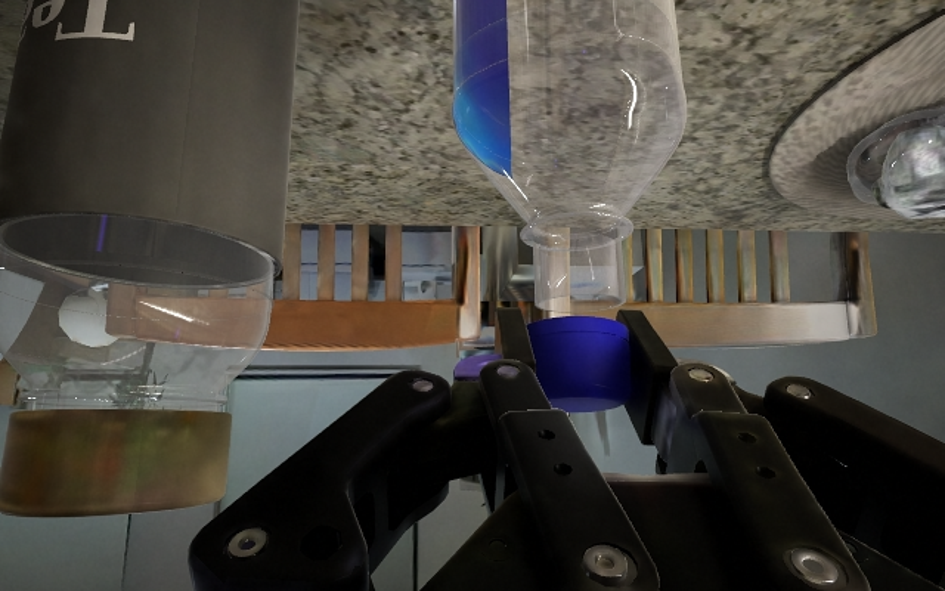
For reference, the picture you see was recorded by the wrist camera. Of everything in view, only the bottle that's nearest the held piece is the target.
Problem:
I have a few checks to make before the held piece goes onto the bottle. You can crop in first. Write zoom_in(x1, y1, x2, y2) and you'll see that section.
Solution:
zoom_in(480, 250, 700, 470)
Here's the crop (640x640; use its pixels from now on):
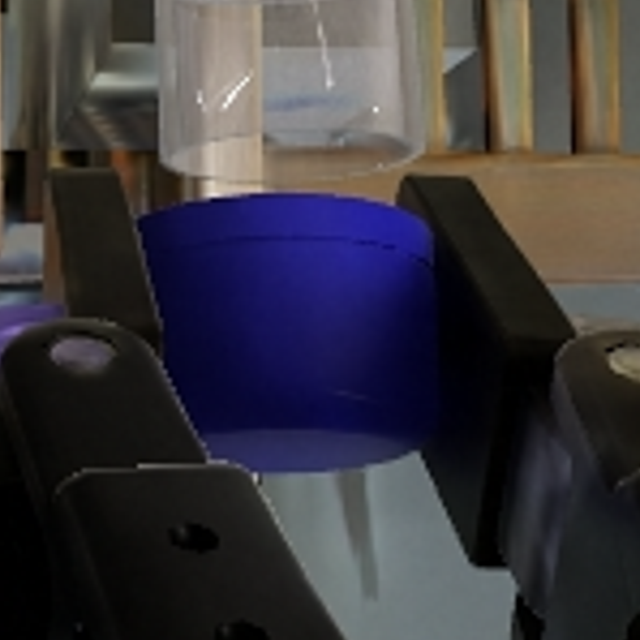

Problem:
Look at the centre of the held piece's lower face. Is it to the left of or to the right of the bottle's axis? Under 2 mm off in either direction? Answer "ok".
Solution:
left

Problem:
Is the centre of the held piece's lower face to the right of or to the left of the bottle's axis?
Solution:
left

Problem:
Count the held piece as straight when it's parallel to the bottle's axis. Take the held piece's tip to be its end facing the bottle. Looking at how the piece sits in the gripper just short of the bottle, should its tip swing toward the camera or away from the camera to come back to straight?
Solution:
Its tip should swing 8° toward the camera.

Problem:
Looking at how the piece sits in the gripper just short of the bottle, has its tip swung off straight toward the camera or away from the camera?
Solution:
Its tip has swung 8° away from the camera.

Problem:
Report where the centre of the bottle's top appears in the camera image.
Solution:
(291, 156)

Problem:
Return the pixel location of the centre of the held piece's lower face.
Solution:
(268, 242)

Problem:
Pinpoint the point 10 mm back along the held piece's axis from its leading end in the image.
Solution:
(273, 345)

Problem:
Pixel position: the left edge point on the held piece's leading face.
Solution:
(110, 248)

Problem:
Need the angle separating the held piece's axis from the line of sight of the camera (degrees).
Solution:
73

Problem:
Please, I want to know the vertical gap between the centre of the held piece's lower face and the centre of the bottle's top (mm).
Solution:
8.7

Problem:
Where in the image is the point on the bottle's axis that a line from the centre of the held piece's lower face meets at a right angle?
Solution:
(296, 245)

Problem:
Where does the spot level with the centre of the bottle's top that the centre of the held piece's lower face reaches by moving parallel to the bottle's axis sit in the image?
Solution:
(263, 152)
